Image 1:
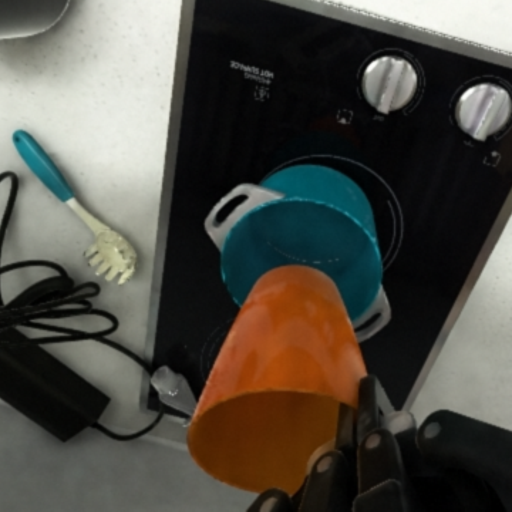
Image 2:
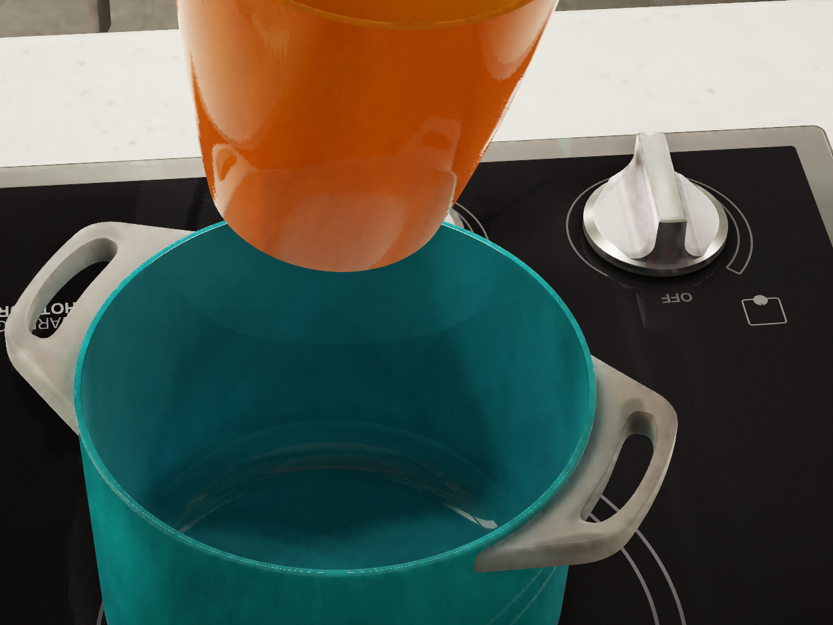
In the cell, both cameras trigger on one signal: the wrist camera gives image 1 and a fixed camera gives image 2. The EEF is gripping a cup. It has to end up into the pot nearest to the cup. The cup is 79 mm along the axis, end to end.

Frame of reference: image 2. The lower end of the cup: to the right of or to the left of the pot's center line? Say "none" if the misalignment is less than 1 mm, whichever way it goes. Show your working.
Leading end at (328, 186), pot at (335, 374)
Gap along the axis ≈ 42.0 mm
Pushed straight in, it lands at (327, 330)
Its miss has a component of 8.8 px to the left
Scale that way ≈ 4.56 px/mm
Offset = 8.8 / 4.56 = 1.9 mm
So: left
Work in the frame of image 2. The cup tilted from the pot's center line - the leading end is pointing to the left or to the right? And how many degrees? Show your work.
Leading end at (328, 186)
30 mm back along its center line: (345, 81)
If it were straight, that would be at (329, 72)
The difference has a component of 16.5 px to the right
At about 5.0 px/mm, that's 16.5 / 5.0 = 3.3 mm
Its rear end leans asin(3.3 / 30) = 6° that way, so its leading end points to the left
So: 6° left
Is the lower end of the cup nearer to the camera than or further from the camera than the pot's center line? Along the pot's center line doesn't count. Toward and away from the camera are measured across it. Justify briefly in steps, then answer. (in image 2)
Image 2: leading end at (328, 186), pot at (335, 374)
Image 1: leading end at (295, 297), pot at (300, 271)
Let g be the gap along the axis, d the offset away from image 2's camera, and s the offset to the right in image 2
s ≈ -1.9 mm
In image 2 it looks 39.4 mm out along the axis: 0.71 g + 0.71 d = 39.4
In image 1 it looks 14.4 mm out along the axis: 0.6 g - 0.78 d + 0.14 s = 14.4
Solving: g = 42.0 mm, d = 13.5 mm
So: further
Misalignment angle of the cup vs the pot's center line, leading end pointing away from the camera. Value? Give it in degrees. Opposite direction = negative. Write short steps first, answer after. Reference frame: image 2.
Leading end at (328, 186)
30 mm back along its center line: (345, 81)
If it were straight, that would be at (329, 72)
The difference has a component of 7.6 px nearer to the camera
At about 3.09 px/mm, that's 7.6 / 3.09 = 2.5 mm
Its rear end leans asin(2.5 / 30) = 5° that way, so its leading end points further from the camera
So: 5
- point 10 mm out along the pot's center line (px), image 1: (298, 280)
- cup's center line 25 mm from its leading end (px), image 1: (293, 333)
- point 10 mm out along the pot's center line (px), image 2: (335, 341)
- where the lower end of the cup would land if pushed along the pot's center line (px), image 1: (304, 255)
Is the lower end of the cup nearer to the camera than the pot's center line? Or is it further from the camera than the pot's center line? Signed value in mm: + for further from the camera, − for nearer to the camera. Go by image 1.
-13.8
